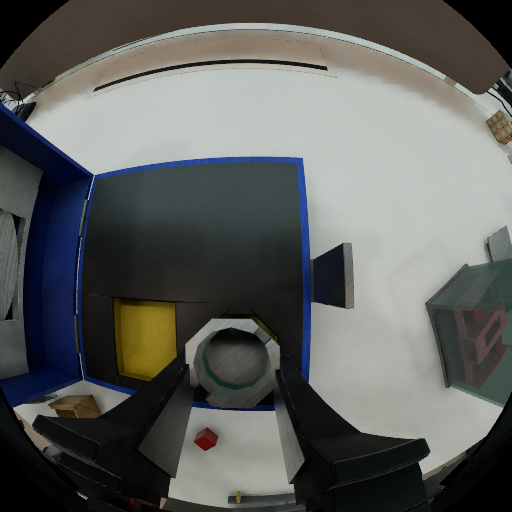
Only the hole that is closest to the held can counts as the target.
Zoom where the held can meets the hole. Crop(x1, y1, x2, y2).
crop(160, 290, 310, 440)
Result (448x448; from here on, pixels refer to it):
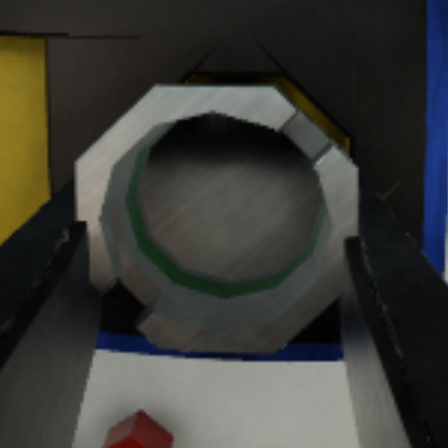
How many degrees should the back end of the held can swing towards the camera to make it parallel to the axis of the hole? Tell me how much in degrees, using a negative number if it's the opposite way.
-6.8
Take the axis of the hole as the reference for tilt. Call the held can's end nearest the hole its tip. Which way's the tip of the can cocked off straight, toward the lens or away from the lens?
Away
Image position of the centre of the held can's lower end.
(231, 191)
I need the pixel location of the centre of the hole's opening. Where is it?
(237, 184)
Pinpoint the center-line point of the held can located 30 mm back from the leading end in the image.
(213, 226)
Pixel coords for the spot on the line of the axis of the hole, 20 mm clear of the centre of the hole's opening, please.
(228, 216)
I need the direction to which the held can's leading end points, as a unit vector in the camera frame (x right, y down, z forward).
[0.00, 0.27, 0.96]
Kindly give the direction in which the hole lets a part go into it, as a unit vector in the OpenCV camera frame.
[0.01, 0.15, 0.99]
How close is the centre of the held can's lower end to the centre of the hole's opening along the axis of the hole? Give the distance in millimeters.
6.0 mm
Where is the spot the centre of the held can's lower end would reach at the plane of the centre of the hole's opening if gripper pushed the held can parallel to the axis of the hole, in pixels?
(234, 183)
